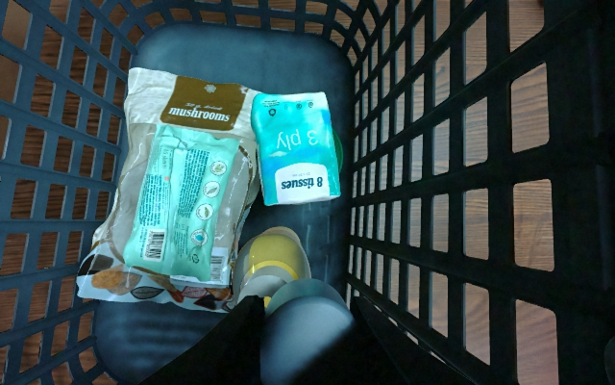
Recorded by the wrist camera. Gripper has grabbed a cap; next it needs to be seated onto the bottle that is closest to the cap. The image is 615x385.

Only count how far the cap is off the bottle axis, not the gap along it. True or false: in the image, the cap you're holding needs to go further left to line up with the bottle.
True
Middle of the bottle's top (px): (266, 306)
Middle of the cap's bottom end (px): (306, 322)
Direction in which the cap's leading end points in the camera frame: [-0.05, 0.12, 0.99]
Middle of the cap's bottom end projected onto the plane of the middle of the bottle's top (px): (304, 306)
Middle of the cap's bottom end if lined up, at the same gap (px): (262, 321)
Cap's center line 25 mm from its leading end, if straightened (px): (312, 354)
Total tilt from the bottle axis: 1°
